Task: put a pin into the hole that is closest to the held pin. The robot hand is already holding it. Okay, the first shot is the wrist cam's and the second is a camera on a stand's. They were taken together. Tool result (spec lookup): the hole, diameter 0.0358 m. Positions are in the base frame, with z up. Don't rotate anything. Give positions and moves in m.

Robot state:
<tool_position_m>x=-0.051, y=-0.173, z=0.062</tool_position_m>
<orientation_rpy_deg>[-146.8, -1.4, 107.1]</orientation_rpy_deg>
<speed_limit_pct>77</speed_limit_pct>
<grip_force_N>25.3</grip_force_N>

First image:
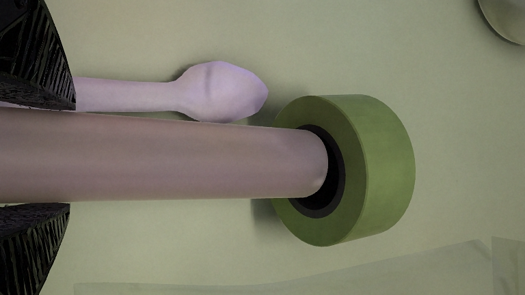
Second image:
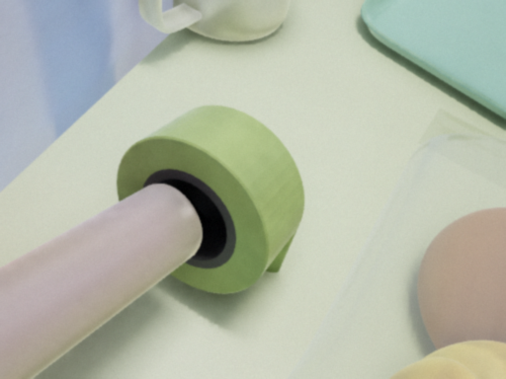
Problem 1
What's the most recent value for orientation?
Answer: [-146.8, -1.4, 107.1]

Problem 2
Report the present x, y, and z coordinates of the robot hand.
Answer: x=-0.051, y=-0.173, z=0.062
